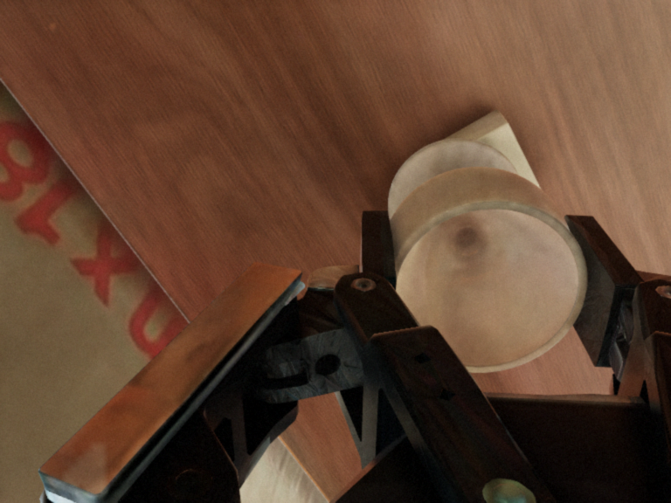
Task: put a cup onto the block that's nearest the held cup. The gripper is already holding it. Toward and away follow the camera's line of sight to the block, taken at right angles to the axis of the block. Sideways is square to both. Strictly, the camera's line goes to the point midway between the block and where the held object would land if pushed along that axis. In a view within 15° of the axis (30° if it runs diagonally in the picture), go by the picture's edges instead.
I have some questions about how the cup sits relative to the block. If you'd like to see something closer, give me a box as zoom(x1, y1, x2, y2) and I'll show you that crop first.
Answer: zoom(300, 80, 650, 430)
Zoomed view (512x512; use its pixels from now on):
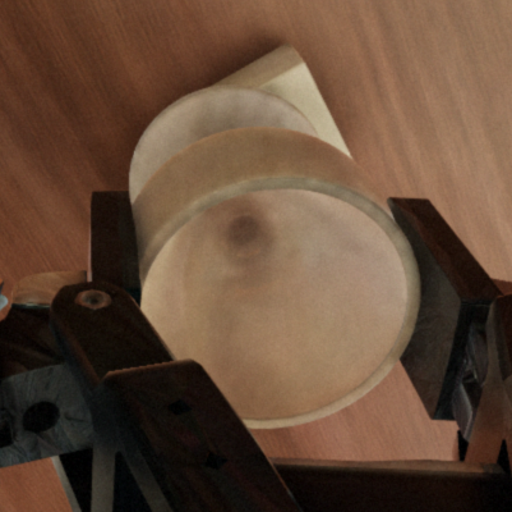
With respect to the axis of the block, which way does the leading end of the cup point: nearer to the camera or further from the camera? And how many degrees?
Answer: Further, 4 deg
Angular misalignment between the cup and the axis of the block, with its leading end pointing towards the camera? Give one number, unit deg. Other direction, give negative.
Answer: -4
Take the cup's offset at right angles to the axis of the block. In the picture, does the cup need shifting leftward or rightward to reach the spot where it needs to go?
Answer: It needs shifting rightward.
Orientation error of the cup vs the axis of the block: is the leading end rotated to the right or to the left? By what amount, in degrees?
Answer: Right, 1 deg
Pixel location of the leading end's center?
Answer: [225, 176]
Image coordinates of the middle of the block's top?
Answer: [271, 151]
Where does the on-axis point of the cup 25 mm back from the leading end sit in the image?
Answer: [242, 225]
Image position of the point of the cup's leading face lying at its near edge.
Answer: [184, 93]
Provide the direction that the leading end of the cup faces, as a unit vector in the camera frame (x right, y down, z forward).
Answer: [0.04, -0.45, 0.89]
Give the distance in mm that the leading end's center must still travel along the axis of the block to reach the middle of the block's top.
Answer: 3.6 mm
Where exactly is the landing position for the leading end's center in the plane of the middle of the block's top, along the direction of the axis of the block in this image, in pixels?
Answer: [222, 169]
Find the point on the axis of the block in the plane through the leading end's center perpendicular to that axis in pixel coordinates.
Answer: [274, 158]
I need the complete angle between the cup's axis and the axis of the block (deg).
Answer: 4 deg
